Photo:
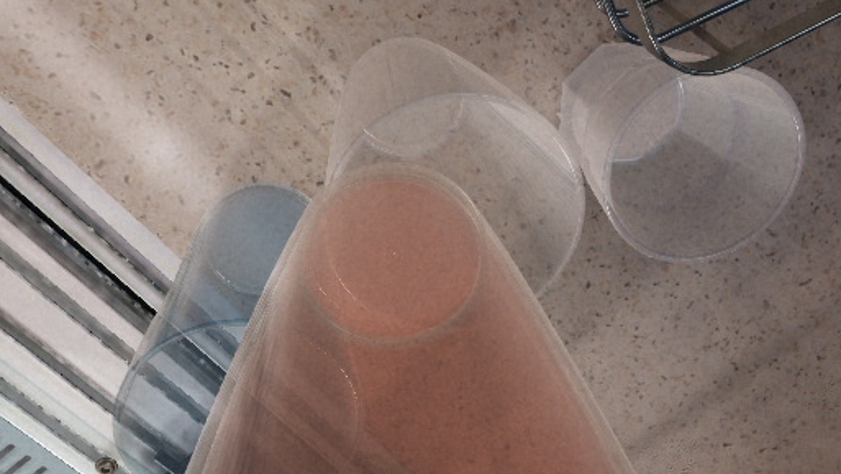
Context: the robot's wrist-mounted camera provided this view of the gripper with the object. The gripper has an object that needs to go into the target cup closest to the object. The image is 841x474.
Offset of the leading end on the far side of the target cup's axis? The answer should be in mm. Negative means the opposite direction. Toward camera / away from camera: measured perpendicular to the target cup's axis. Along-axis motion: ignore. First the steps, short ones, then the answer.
Leading end at (391, 250), target cup at (456, 221)
Gap along the axis ≈ 4.6 mm
Pushed straight in, it lands at (389, 243)
Its miss has a component of 1.0 px farther from the camera
Scale that way ≈ 2.86 px/mm
Offset = 1.0 / 2.86 = 0.3 mm
Answer: 0.3
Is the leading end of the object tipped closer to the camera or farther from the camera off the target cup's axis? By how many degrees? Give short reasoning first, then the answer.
If it were straight, the object would be seen about 28° from end-on
It's seen about 27° from end-on
Its rear end leans 28 - 27 = 1° closer to the camera, so its leading end points farther from the camera
Answer: 1 degree farther
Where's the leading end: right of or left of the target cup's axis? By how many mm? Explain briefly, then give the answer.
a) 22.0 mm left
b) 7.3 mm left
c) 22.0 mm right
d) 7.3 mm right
Leading end at (391, 250), target cup at (456, 221)
Gap along the axis ≈ 4.6 mm
Pushed straight in, it lands at (389, 243)
Its miss has a component of 70.7 px left
Scale that way ≈ 3.21 px/mm
Offset = 70.7 / 3.21 = 22.0 mm
Answer: a
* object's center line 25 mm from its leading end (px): (393, 292)
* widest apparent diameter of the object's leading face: 192 px
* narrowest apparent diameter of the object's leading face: 170 px
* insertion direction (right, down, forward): [-0.14, -0.38, 0.92]
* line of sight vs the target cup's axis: 28 degrees
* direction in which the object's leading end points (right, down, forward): [-0.07, -0.38, 0.92]
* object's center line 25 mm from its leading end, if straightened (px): (400, 292)
